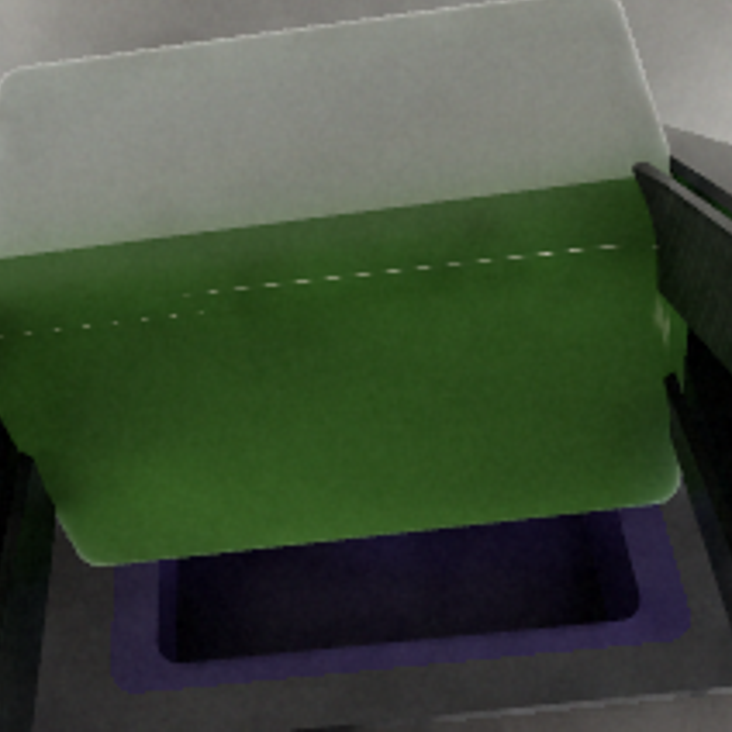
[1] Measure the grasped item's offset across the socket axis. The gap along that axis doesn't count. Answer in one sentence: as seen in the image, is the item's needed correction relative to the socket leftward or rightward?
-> Its needed correction is rightward.

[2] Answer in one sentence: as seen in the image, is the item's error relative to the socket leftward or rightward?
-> Its error is leftward.

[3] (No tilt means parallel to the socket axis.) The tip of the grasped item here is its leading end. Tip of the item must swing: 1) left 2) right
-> 1

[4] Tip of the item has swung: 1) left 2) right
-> 2

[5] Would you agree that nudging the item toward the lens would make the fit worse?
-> Yes

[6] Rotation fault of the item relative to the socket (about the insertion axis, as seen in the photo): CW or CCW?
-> CW

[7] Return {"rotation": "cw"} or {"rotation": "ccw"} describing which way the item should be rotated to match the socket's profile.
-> {"rotation": "ccw"}

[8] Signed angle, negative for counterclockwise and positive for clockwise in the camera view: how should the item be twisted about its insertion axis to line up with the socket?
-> -2°
